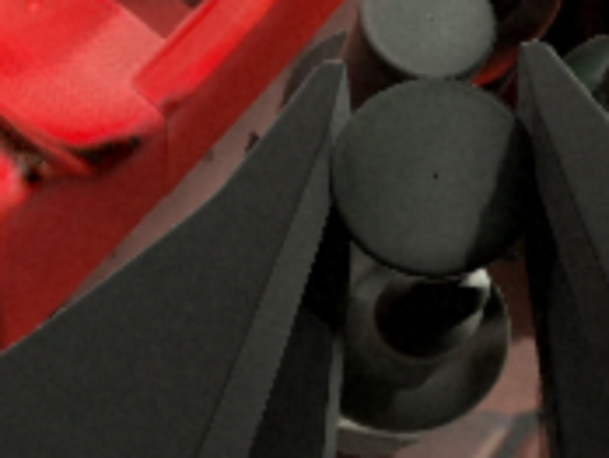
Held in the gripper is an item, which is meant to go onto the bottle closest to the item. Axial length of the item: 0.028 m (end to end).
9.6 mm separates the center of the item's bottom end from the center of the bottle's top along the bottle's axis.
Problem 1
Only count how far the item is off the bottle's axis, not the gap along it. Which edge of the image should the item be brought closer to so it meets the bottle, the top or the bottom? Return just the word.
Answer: bottom

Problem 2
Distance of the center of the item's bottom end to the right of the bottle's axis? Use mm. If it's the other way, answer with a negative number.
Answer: -5.1

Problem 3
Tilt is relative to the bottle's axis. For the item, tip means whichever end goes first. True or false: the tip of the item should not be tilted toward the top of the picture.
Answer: True

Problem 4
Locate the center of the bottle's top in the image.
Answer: (456, 286)

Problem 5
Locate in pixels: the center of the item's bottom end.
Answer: (435, 202)

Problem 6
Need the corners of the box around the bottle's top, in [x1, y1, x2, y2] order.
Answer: [422, 255, 489, 318]

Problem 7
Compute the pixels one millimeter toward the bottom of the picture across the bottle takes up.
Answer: 7.0

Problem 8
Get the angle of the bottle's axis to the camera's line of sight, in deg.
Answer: 20°

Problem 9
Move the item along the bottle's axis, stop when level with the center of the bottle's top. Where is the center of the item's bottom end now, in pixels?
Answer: (417, 224)

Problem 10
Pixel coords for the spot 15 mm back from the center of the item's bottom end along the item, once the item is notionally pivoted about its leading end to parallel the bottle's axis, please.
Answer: (468, 162)

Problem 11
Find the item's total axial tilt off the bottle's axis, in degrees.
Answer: 19°
